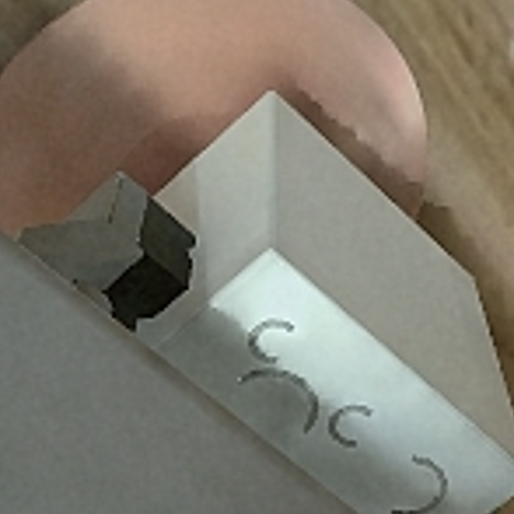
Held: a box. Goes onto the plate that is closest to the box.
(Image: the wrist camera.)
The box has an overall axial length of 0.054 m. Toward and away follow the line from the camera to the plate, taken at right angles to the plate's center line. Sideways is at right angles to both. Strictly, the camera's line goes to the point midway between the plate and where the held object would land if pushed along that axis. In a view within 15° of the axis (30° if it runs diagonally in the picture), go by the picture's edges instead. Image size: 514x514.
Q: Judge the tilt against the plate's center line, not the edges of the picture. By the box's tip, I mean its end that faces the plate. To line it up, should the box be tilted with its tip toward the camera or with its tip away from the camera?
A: Tilt it 9° with its tip toward the camera.

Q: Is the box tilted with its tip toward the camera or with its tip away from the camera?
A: It's tilted 9° with its tip away from the camera.

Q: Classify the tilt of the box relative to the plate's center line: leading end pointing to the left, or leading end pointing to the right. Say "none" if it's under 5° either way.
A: Right
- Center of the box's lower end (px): (270, 276)
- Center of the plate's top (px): (220, 221)
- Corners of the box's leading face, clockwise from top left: (64, 276), (271, 86), (475, 277), (270, 439)
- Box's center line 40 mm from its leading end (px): (269, 419)
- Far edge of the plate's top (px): (278, 318)
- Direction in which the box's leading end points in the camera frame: [-0.02, -0.43, 0.90]
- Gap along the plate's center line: 23 mm
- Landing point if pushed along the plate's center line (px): (234, 217)
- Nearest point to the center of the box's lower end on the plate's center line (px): (255, 281)
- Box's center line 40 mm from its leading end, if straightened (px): (354, 413)
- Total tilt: 18°
